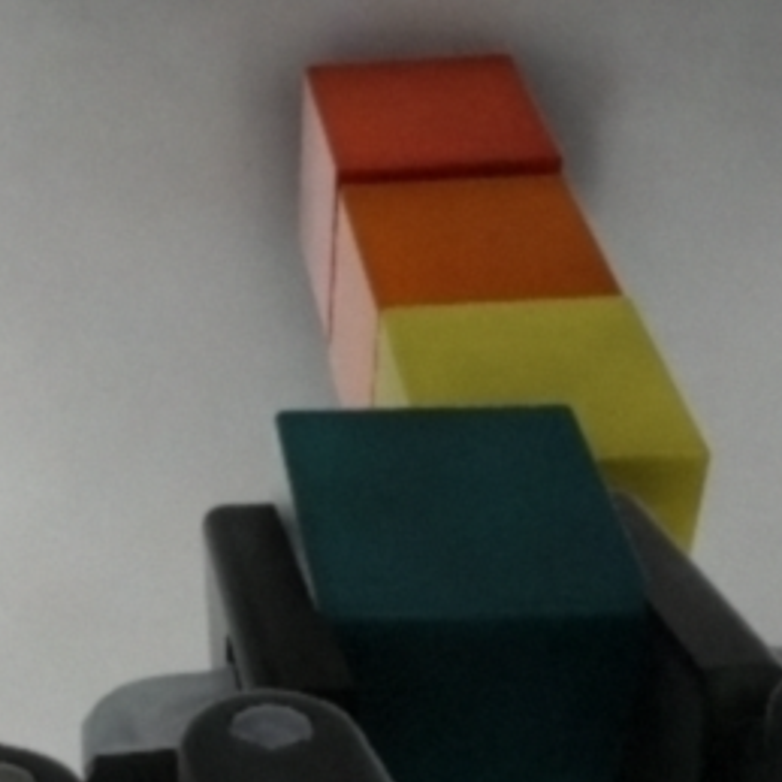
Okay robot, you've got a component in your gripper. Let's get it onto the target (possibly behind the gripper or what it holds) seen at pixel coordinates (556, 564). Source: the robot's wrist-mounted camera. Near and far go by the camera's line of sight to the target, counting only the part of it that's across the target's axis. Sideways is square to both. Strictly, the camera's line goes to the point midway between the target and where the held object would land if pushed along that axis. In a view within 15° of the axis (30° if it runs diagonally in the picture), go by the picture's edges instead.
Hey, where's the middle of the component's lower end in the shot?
(406, 517)
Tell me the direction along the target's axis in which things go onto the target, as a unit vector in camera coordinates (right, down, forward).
[0.00, -0.57, 0.82]
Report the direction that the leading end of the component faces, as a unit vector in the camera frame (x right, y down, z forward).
[-0.01, -0.56, 0.83]
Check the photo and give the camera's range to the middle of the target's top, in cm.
19.1 cm
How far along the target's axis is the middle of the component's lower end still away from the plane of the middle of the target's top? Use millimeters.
6 mm
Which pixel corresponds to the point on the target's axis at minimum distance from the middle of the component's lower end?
(573, 611)
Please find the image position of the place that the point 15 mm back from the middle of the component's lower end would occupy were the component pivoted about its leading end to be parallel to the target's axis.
(442, 639)
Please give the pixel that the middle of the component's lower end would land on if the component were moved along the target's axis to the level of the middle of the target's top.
(393, 471)
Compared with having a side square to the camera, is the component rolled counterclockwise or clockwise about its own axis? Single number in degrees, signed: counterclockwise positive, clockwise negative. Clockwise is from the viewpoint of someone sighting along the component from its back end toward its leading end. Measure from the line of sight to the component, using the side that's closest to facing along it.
-18
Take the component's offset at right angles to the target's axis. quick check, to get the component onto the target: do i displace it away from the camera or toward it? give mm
away from the camera, 17 mm
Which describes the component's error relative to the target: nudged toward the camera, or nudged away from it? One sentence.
It's nudged toward the camera.
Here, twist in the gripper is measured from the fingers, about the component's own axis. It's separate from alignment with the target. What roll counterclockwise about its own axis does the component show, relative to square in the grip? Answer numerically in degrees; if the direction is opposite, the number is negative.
-1
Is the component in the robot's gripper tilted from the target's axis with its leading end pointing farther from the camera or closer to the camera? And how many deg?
1° farther
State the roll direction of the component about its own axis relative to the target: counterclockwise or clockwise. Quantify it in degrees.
2° clockwise
